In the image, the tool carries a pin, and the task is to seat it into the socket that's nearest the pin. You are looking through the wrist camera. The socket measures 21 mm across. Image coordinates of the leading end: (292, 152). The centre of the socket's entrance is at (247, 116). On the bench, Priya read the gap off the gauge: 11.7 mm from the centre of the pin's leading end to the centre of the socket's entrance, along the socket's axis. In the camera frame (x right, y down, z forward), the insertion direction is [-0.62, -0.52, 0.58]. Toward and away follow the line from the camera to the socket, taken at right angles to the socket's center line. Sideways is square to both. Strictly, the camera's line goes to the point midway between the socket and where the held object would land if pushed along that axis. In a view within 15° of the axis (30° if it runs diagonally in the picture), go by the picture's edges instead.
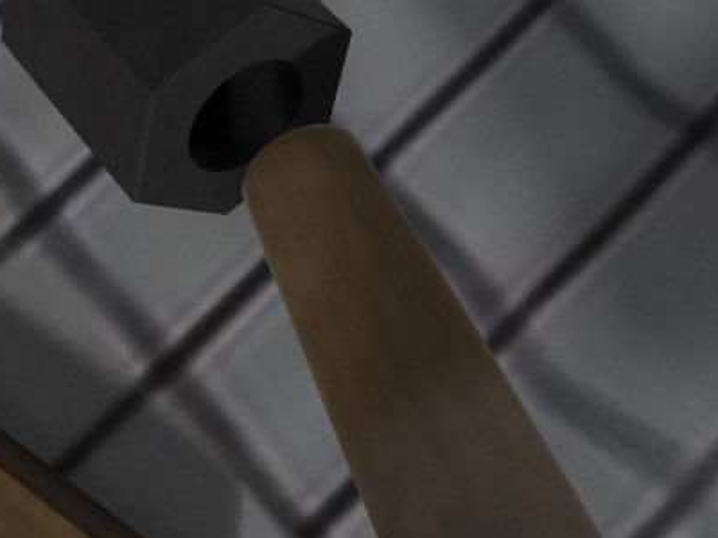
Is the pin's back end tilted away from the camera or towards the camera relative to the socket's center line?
away

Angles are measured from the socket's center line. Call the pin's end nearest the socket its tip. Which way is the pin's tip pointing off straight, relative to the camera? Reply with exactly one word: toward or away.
toward

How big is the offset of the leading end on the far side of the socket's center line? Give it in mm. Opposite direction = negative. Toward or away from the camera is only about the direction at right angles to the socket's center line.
-2.3

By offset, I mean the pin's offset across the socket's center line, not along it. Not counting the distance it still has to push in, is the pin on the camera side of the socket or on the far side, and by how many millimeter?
On the camera side, 2.3 mm.

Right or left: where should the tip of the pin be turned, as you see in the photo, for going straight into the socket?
left

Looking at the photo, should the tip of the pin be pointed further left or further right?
It should be pointed further left.

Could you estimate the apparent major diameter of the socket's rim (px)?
141

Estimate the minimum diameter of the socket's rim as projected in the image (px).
79

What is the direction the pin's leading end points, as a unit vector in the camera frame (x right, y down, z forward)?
[-0.43, -0.70, 0.57]

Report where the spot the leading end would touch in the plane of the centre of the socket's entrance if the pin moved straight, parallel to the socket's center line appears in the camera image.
(247, 104)
